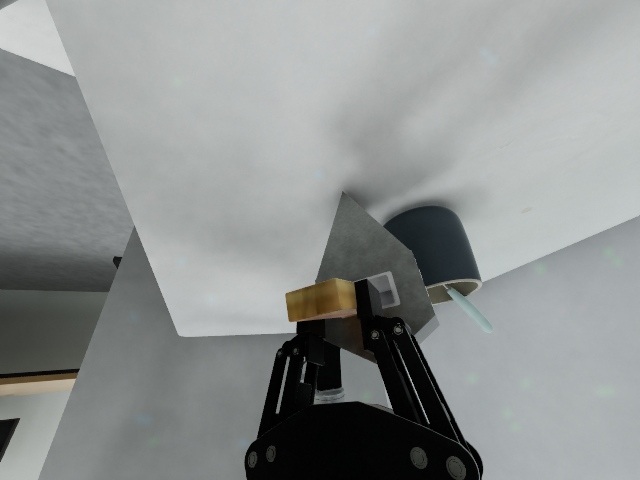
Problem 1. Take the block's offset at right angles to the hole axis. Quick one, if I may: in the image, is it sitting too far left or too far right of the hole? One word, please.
left

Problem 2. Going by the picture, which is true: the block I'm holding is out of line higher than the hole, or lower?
lower

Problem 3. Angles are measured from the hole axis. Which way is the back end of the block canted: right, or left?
It's canted left.

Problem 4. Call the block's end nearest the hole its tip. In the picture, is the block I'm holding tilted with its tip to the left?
No

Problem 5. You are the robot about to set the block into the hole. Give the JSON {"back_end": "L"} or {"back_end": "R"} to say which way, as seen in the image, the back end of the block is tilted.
{"back_end": "L"}

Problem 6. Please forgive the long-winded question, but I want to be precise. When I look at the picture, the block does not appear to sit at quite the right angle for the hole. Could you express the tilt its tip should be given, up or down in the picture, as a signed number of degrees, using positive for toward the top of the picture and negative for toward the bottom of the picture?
-11°
